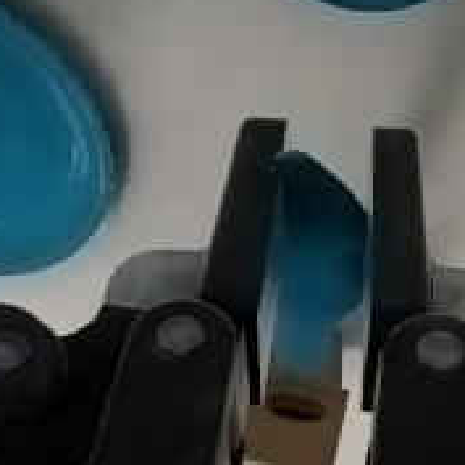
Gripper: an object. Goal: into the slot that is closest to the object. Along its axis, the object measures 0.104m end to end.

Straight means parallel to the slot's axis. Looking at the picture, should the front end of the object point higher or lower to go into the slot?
higher

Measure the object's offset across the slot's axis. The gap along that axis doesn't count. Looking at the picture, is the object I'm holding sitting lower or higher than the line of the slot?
higher

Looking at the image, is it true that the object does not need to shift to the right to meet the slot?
Yes

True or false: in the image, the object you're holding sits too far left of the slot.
False

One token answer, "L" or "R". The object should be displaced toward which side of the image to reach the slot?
L
